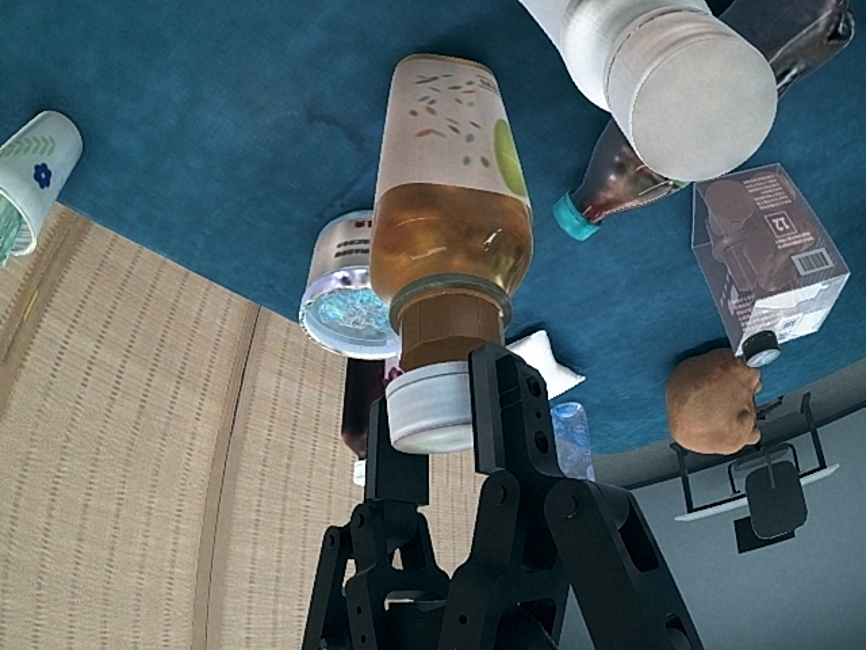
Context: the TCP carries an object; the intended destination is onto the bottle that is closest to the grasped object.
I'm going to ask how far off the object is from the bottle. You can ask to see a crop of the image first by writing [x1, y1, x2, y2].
[370, 280, 560, 470]
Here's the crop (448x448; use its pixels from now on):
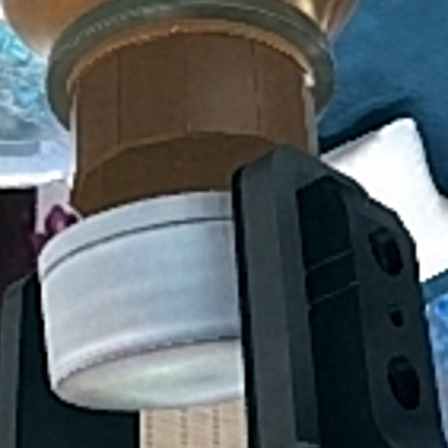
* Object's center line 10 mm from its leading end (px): (192,318)

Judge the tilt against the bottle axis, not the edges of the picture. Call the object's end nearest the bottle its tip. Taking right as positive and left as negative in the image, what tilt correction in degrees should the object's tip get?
6°

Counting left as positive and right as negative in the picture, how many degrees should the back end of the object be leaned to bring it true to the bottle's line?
6°
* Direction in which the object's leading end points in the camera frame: [-0.11, -0.88, 0.47]

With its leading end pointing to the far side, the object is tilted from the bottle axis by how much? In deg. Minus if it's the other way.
-5

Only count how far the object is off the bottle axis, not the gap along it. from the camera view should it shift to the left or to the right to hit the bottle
to the right

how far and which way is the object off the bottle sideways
2.0 mm left
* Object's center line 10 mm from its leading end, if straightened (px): (185,316)
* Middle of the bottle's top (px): (195,196)
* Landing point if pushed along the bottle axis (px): (182,221)
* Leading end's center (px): (183,250)
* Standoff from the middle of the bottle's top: 4.6 mm

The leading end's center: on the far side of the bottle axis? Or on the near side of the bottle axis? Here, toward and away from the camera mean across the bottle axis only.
Far side

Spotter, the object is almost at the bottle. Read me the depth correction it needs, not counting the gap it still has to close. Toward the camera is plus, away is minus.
+7.3 mm
